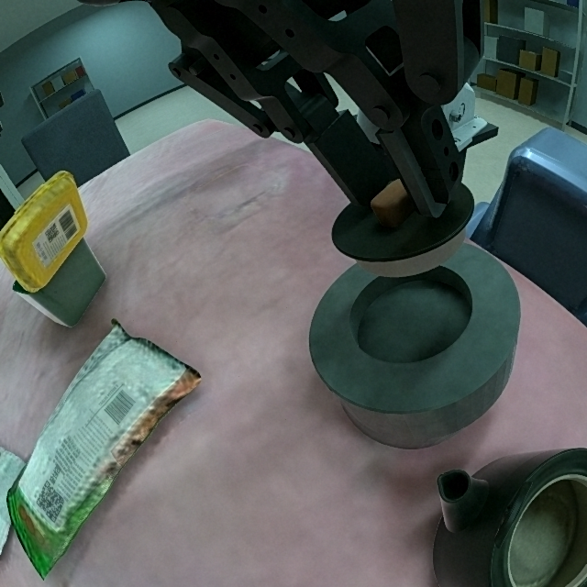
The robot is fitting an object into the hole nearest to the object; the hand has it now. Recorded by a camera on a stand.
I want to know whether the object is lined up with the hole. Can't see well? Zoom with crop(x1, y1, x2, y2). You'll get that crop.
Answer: crop(270, 150, 560, 440)
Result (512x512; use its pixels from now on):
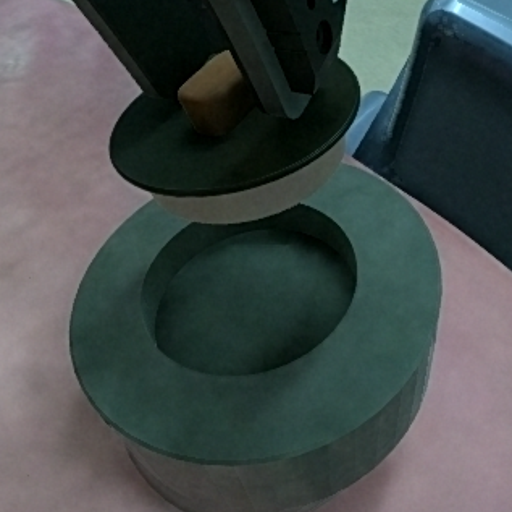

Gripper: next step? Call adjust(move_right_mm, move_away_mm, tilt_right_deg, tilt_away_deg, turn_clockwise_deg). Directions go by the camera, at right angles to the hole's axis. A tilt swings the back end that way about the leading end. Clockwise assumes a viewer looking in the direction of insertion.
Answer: adjust(-9.4, -8.3, 0, -1, 0)

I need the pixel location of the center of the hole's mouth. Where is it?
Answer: (245, 276)

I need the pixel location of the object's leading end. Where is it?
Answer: (244, 152)

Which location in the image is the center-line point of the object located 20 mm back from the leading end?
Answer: (220, 80)

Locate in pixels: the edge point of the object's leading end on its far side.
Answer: (225, 105)

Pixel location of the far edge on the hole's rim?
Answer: (226, 206)

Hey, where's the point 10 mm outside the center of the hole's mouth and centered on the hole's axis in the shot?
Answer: (237, 251)

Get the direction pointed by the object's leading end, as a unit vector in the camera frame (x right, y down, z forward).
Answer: [0.46, 0.68, 0.57]

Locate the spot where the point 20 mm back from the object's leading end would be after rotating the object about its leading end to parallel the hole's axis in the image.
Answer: (220, 80)

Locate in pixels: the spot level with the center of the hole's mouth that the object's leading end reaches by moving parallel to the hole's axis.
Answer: (271, 245)
